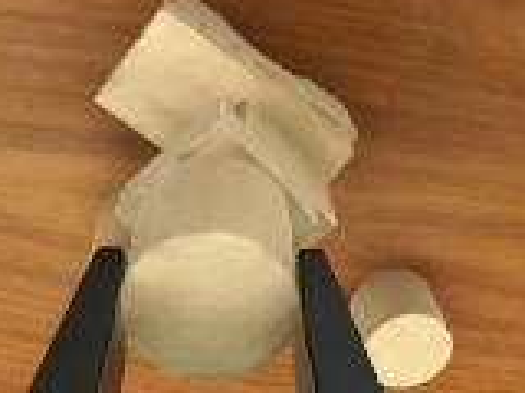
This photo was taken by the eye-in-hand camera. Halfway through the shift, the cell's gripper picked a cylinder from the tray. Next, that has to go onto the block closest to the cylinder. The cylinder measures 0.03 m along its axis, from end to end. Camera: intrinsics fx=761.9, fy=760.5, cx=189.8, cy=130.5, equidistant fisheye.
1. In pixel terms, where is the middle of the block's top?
(216, 220)
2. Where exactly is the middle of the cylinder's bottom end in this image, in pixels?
(214, 223)
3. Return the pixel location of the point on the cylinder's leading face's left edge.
(139, 219)
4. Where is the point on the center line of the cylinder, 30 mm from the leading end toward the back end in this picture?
(210, 311)
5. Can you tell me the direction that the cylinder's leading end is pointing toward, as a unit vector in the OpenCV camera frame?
[0.05, -0.36, 0.93]
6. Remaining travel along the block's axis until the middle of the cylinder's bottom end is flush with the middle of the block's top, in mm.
2 mm
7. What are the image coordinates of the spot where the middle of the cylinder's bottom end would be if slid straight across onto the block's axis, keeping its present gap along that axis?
(216, 225)
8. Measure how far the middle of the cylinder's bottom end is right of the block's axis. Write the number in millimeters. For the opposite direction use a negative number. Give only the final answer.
0
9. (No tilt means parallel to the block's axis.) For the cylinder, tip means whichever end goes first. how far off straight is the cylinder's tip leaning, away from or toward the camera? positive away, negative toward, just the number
-3°
